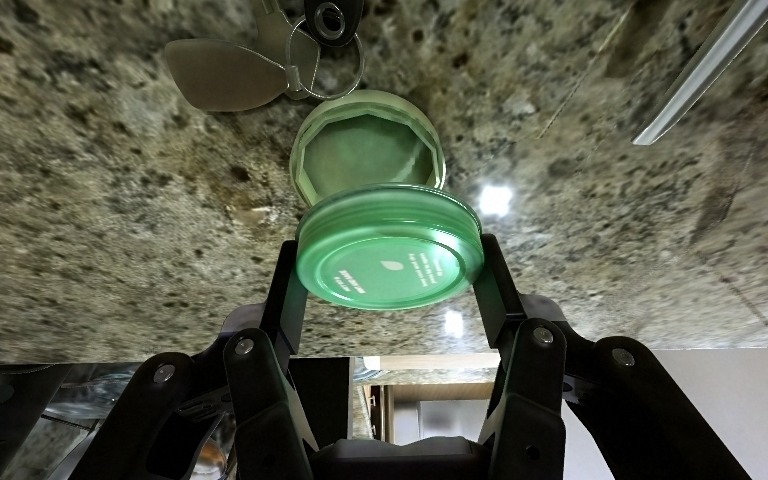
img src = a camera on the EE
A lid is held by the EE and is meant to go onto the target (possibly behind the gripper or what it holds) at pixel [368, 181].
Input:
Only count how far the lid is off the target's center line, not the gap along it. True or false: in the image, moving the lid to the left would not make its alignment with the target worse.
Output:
True

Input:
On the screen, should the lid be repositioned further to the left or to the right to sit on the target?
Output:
It should be repositioned further to the left.

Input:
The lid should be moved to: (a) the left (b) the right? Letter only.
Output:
a

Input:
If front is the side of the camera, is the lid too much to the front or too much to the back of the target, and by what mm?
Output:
Too much to the back, 11.0 mm.

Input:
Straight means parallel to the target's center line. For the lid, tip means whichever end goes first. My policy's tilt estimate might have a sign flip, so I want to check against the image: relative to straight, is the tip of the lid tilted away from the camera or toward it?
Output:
The tip is tilted toward the camera.

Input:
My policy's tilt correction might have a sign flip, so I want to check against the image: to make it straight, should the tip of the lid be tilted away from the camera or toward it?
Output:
The tip should be tilted away from the camera.

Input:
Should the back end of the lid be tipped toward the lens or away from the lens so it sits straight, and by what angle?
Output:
Toward the lens, 8.8°
